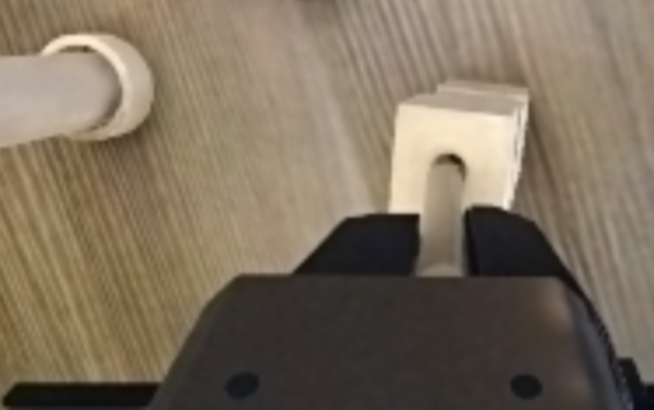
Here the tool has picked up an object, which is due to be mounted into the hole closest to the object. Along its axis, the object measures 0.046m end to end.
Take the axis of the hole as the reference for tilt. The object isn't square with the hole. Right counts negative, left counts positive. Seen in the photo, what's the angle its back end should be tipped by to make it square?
8.6°
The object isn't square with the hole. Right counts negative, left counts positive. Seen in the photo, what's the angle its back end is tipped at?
-8.6°
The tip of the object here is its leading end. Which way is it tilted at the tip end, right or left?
left
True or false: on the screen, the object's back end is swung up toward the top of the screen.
False
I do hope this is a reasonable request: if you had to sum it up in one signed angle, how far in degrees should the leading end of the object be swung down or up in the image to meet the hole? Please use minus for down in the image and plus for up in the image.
-8.4°
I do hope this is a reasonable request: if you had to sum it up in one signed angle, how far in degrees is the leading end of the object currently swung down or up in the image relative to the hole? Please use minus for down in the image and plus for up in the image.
+8.4°
